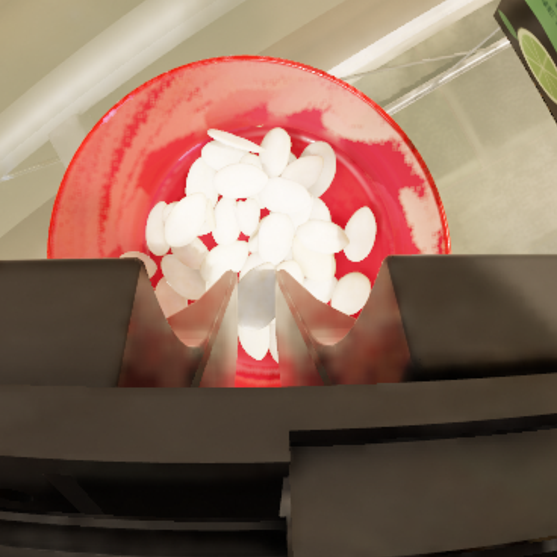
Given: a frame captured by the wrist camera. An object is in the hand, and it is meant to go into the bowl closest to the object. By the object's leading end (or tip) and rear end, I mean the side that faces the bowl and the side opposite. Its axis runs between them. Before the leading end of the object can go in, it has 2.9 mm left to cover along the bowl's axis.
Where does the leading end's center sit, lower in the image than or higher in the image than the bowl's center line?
lower

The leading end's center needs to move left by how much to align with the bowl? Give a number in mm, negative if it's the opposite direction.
7.5

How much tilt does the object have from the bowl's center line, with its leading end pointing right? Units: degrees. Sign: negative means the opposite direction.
-4

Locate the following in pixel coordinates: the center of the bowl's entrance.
[233, 268]

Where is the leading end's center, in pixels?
[258, 295]

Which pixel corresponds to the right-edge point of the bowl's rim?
[446, 272]

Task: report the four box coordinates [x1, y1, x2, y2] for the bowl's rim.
[51, 60, 445, 462]

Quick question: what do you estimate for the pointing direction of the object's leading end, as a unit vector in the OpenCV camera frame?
[0.10, -0.16, 0.98]

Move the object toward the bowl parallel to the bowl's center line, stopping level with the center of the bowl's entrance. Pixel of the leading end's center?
[260, 293]

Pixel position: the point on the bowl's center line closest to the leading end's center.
[231, 269]
